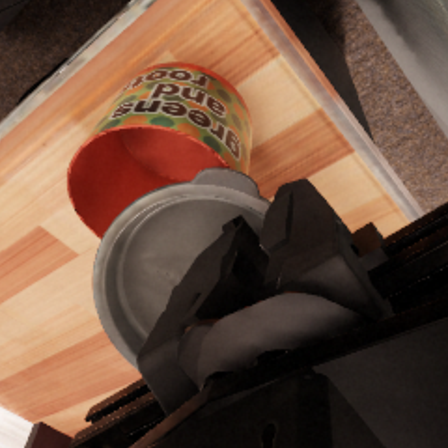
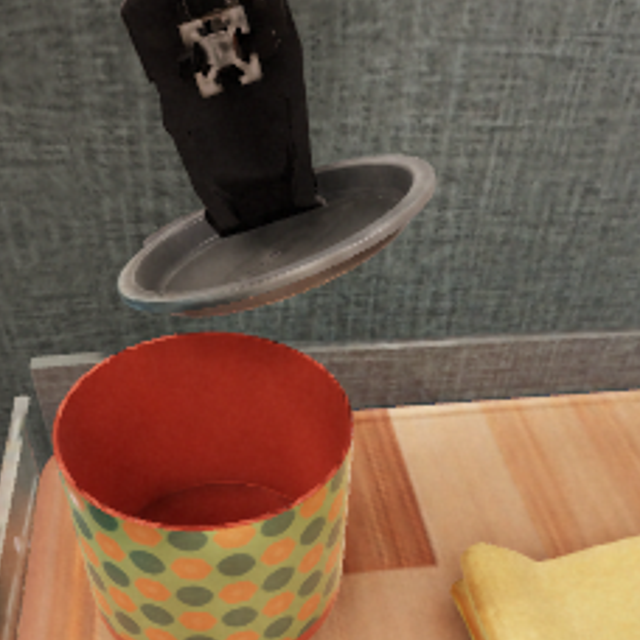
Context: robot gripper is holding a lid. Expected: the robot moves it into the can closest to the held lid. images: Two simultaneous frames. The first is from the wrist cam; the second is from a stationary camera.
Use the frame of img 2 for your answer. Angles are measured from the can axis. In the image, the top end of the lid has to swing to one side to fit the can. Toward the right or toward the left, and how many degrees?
Toward the right, 19°
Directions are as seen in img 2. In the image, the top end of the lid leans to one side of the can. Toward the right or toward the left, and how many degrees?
Toward the left, 19°
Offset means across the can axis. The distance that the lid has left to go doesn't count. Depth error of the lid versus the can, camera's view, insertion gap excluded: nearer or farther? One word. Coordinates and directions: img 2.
farther
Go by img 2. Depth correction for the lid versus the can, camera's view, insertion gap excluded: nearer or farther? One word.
nearer
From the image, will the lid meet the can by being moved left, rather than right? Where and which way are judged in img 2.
Yes
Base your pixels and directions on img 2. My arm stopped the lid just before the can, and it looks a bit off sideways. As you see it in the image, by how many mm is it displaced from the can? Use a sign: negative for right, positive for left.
-17.3 mm
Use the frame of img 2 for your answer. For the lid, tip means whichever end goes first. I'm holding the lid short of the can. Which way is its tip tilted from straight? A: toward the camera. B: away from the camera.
A
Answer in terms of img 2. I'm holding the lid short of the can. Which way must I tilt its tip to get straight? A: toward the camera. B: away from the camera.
B
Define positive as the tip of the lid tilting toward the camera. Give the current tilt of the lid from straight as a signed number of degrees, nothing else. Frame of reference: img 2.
13
